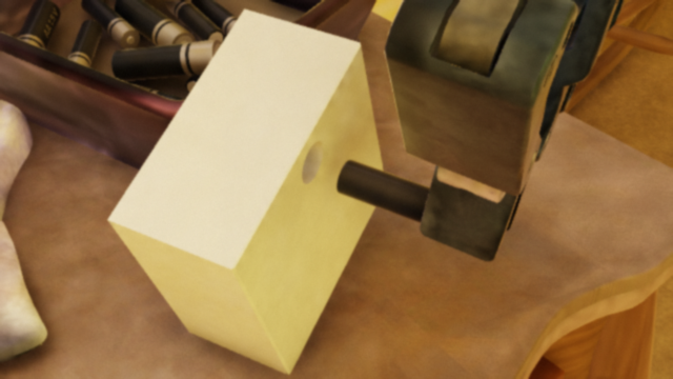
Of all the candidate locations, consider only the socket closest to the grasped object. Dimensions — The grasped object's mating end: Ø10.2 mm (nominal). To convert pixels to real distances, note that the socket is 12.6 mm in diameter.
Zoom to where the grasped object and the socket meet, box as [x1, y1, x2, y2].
[290, 100, 460, 270]
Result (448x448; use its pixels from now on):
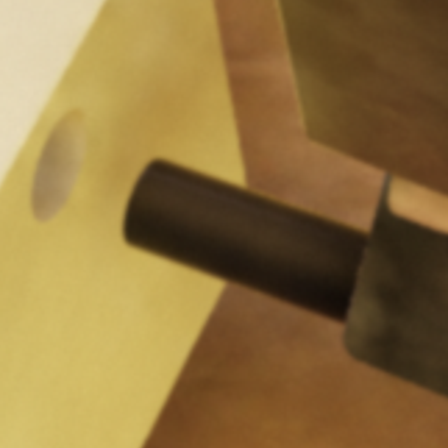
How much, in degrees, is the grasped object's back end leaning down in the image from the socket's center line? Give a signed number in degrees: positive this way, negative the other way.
+1
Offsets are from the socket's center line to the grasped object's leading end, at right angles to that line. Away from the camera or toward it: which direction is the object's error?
Away from the camera.
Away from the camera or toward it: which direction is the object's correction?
Toward the camera.
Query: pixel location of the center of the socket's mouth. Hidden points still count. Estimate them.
(59, 165)
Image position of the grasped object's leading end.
(140, 200)
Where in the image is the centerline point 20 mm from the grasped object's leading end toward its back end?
(312, 262)
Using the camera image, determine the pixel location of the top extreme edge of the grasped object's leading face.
(156, 155)
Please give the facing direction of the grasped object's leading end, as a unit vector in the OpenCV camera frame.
[-0.90, -0.33, 0.29]
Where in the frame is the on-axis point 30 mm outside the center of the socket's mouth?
(319, 255)
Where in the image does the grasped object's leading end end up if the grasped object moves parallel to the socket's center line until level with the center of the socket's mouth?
(76, 178)
